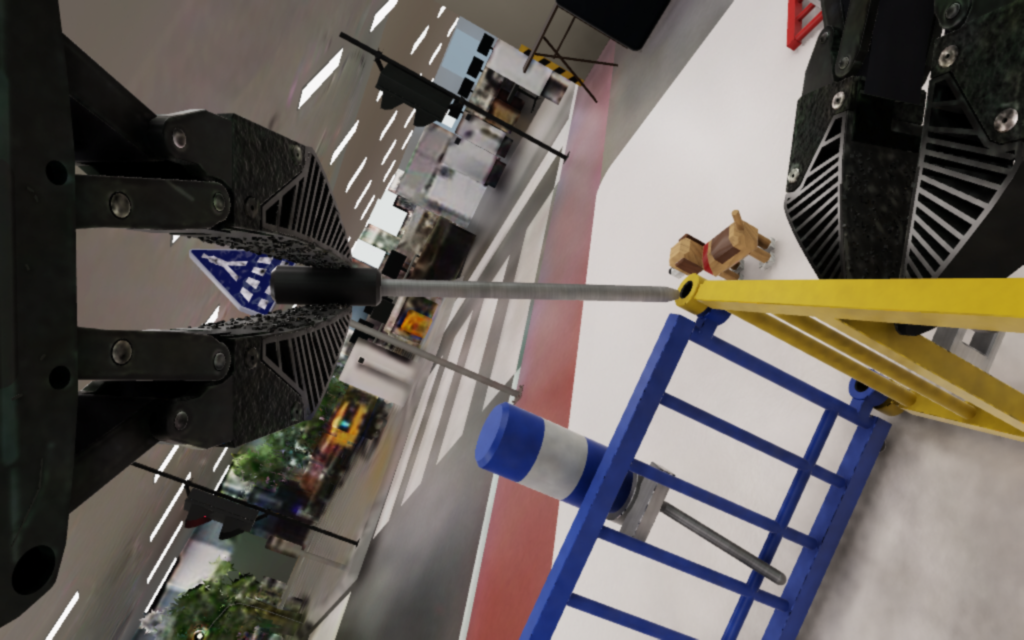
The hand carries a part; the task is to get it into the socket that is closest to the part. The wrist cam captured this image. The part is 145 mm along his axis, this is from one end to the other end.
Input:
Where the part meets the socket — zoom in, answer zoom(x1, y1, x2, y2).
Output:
zoom(590, 200, 720, 330)
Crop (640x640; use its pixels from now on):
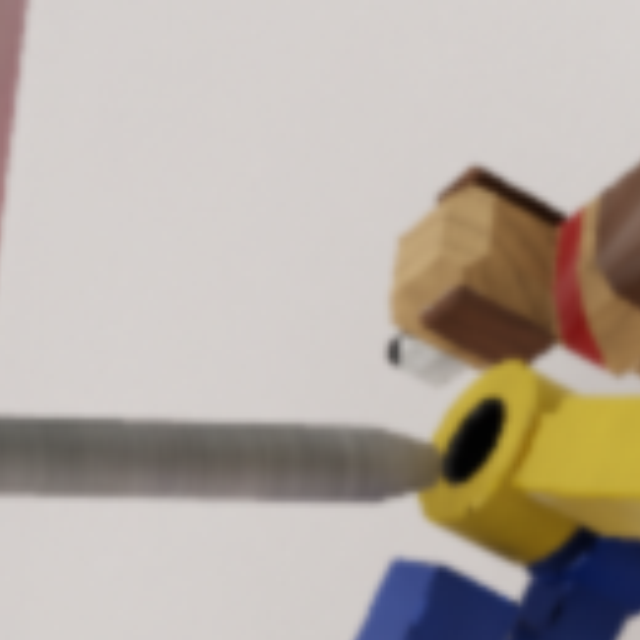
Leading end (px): (432, 466)
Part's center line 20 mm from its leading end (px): (188, 460)
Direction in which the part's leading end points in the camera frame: [0.98, 0.01, 0.20]
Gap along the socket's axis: 2 mm
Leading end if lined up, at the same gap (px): (450, 428)
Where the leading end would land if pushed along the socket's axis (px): (456, 478)
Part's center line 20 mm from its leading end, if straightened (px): (216, 352)
